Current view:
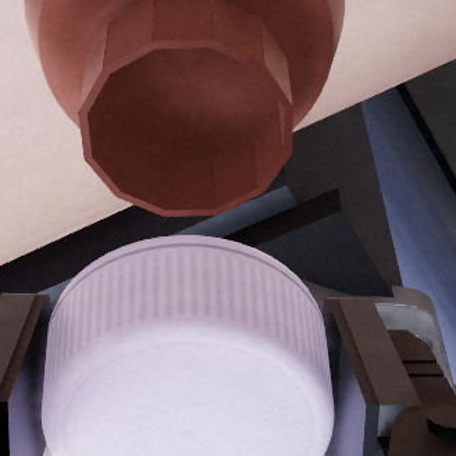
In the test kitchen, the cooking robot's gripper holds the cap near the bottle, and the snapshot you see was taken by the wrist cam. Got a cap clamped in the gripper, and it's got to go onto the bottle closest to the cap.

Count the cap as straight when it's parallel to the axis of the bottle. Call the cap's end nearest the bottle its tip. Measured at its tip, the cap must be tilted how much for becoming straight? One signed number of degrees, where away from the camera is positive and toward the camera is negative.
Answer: -2°
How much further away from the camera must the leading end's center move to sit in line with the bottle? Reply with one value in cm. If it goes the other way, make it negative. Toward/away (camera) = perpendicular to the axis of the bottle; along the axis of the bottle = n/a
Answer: -1.7
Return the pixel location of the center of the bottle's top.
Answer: (186, 133)
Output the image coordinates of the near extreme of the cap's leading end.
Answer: (188, 229)
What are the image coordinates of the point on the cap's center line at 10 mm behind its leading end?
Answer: (186, 386)
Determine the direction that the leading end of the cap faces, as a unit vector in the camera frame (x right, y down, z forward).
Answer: [-0.02, -0.59, 0.81]
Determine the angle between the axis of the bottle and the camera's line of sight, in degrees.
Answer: 34
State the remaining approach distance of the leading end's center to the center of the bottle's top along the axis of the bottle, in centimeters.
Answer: 3.0 cm
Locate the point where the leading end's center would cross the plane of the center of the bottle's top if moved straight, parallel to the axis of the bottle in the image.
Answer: (187, 212)
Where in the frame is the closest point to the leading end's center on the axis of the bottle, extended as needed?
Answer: (185, 255)
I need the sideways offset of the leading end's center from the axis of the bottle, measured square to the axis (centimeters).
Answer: 1.7
